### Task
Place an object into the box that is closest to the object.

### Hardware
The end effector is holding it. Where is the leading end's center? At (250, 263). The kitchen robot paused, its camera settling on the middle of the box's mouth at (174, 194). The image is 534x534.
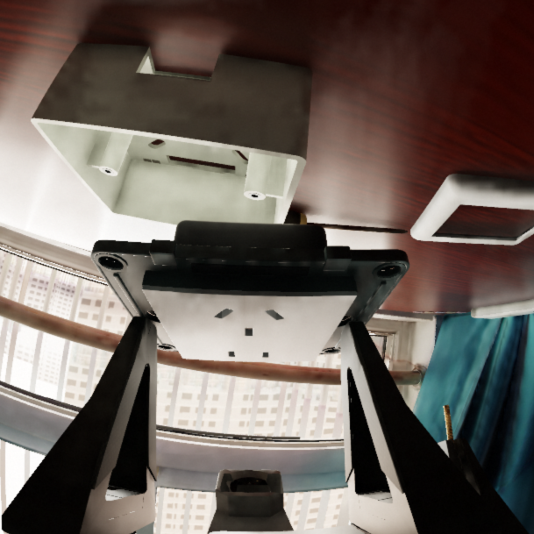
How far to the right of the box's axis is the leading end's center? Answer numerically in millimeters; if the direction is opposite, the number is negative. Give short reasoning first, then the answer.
Leading end at (250, 263), box at (174, 194)
Gap along the axis ≈ 21.2 mm
Pushed straight in, it lands at (258, 208)
Its miss has a component of 85.7 px to the right
Scale that way ≈ 2.61 px/mm
Offset = 85.7 / 2.61 = 32.8 mm
=> 32.8

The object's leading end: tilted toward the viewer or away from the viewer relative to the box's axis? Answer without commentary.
away

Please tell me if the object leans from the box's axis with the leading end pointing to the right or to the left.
left

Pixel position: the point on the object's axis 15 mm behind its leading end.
(249, 300)

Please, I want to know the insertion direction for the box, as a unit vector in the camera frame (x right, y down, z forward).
[0.12, -0.91, 0.40]

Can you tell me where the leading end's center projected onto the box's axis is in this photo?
(161, 247)
